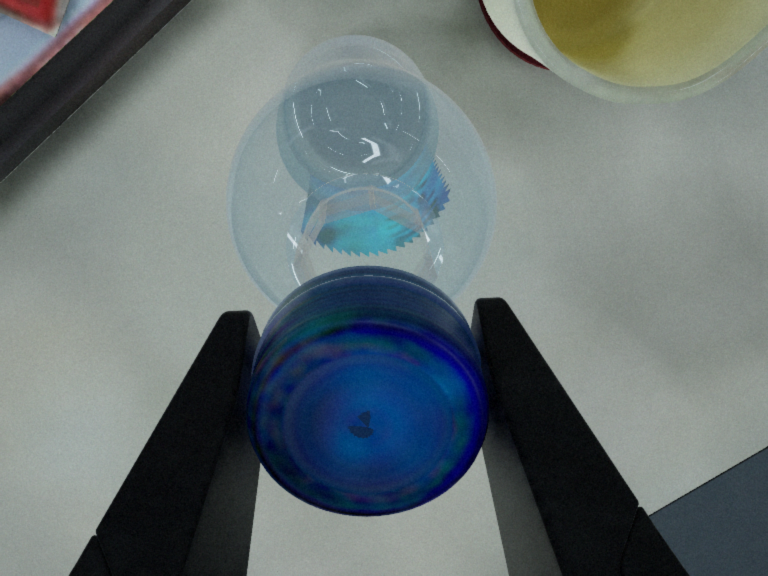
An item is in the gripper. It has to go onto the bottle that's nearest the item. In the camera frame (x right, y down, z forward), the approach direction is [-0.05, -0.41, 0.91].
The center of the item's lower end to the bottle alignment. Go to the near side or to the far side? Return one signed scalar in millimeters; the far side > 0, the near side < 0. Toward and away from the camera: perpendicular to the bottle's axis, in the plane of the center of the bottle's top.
-2
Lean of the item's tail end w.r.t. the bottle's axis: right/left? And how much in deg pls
Left, 1°
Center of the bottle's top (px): (365, 271)
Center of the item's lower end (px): (367, 364)
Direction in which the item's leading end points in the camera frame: [-0.03, -0.41, 0.91]
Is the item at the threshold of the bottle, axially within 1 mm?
No
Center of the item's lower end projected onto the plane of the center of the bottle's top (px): (363, 280)
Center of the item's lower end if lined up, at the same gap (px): (370, 353)
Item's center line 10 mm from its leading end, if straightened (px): (369, 402)
